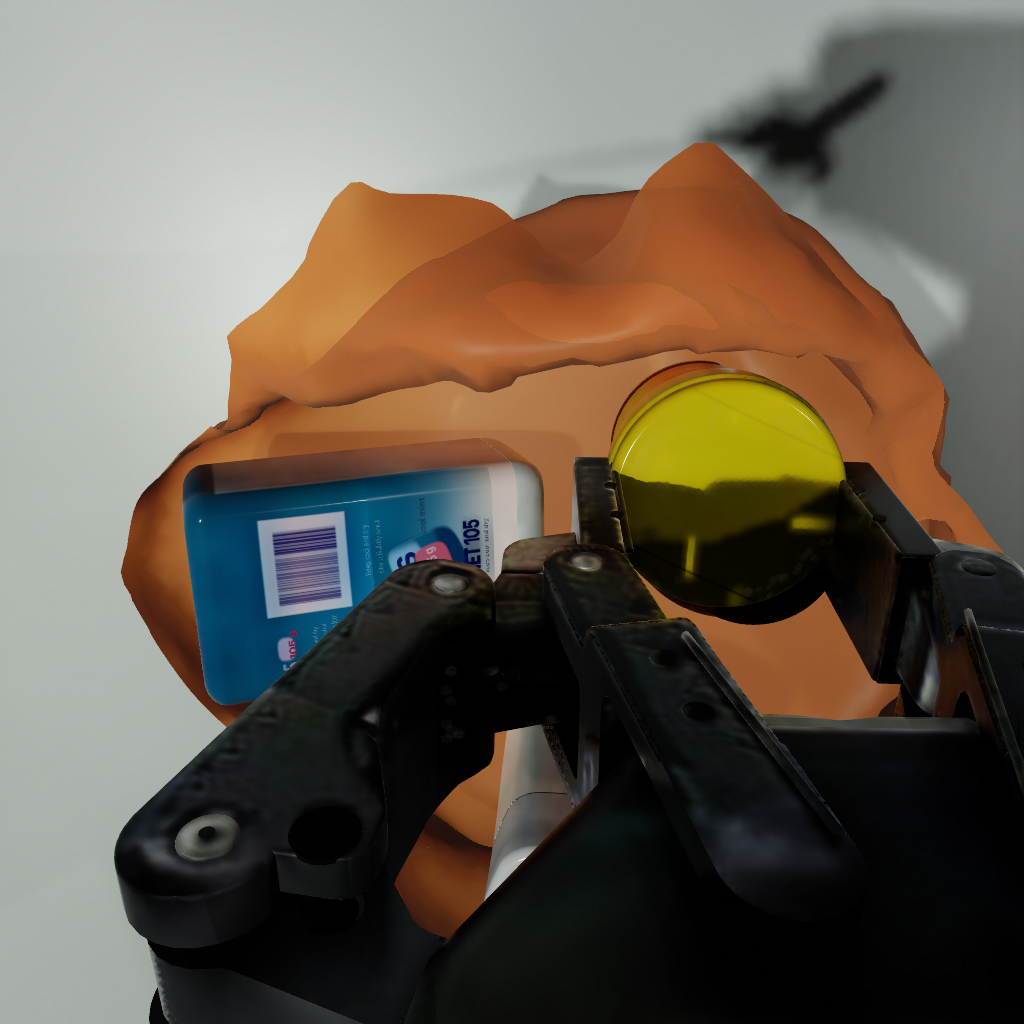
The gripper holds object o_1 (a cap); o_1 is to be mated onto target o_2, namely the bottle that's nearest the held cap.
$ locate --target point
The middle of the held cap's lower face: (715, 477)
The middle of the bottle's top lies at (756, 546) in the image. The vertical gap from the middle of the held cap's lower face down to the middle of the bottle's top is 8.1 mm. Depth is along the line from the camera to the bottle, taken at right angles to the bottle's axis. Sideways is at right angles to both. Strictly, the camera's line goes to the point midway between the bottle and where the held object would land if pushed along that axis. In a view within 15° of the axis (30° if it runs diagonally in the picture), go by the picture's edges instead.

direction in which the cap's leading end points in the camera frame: [0.06, -0.28, 0.96]
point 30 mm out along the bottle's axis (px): (790, 600)
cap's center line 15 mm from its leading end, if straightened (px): (727, 498)
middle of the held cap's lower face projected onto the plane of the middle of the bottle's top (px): (709, 467)
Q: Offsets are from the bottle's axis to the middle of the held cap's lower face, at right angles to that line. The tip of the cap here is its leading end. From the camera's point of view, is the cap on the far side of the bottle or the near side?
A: The near side
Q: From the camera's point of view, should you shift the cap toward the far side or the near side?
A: The far side
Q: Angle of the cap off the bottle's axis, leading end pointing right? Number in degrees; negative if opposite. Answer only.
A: 1
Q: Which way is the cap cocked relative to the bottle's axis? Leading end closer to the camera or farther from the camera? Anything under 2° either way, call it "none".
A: none
